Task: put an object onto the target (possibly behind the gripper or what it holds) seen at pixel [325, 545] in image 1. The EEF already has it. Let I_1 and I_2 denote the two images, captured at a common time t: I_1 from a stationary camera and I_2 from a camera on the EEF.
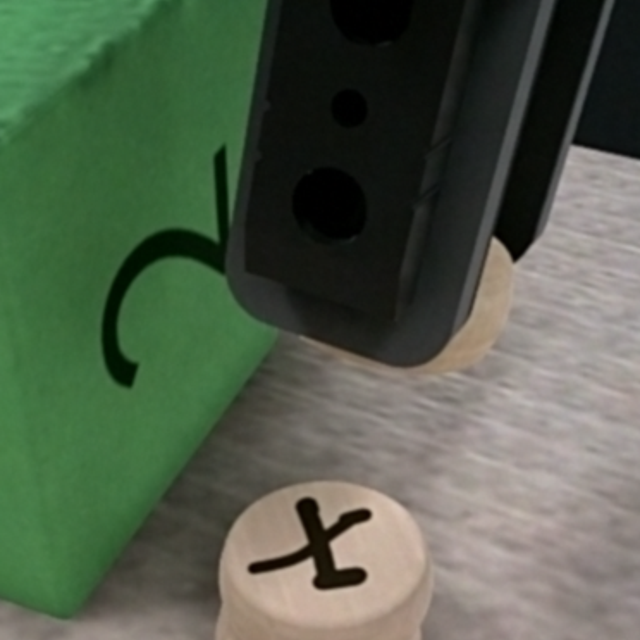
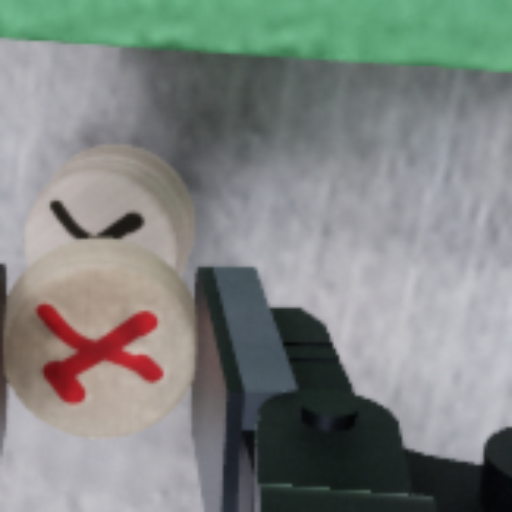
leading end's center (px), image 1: (377, 323)
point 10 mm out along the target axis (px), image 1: (325, 480)
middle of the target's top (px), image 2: (97, 249)
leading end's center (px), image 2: (100, 321)
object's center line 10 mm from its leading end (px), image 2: (99, 356)
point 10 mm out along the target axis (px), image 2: (78, 264)
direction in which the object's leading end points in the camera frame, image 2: [0.06, -0.37, 0.93]
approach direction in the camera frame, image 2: [0.31, -0.22, 0.93]
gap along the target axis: 26.5 mm
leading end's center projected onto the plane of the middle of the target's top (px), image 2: (148, 271)
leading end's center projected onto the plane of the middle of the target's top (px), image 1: (371, 508)
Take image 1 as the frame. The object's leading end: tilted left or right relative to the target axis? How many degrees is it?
left, 13°
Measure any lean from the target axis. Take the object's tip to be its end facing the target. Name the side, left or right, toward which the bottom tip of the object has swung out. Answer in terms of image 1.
left
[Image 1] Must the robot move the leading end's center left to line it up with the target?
yes
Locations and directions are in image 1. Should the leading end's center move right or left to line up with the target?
left
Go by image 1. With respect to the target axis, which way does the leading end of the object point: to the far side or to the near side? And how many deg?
near side, 11°
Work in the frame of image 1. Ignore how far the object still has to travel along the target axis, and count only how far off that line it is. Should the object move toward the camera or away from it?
toward
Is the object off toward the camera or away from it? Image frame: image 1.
away
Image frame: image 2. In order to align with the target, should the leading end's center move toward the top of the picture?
yes
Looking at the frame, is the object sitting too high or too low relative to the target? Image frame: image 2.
Too low
